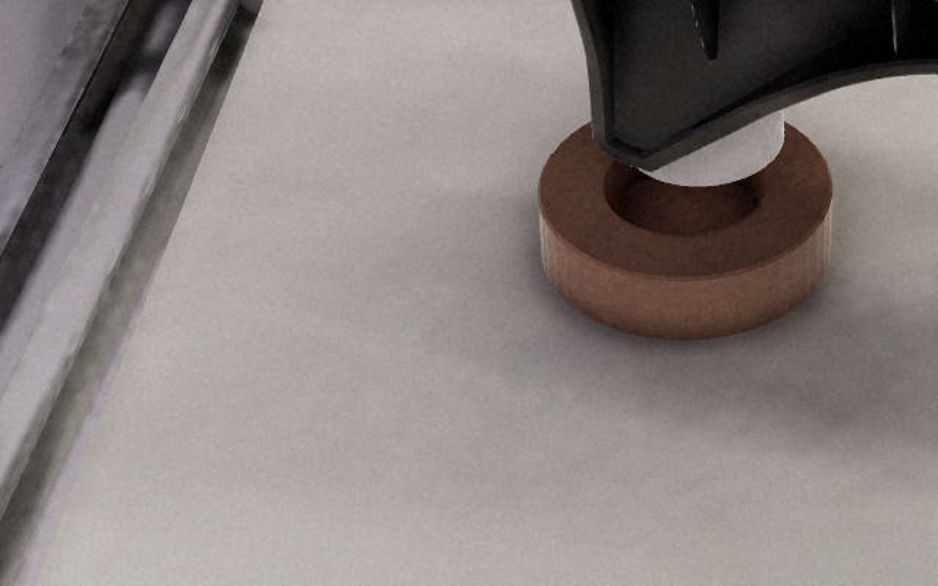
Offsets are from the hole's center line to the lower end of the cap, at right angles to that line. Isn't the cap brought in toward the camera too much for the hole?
No

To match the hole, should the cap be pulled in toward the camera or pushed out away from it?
Pulled in

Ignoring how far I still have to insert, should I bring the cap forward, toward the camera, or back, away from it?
I should bring it forward.

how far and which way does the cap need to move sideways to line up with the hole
3.9 mm left

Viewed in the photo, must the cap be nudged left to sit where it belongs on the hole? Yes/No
Yes

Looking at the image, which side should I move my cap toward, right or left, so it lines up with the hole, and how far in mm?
Left, 3.9 mm

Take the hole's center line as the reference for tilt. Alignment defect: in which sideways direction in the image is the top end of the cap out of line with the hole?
Left

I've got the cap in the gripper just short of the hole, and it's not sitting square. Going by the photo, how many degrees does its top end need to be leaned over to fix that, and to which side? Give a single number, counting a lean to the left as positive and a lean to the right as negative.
-2°
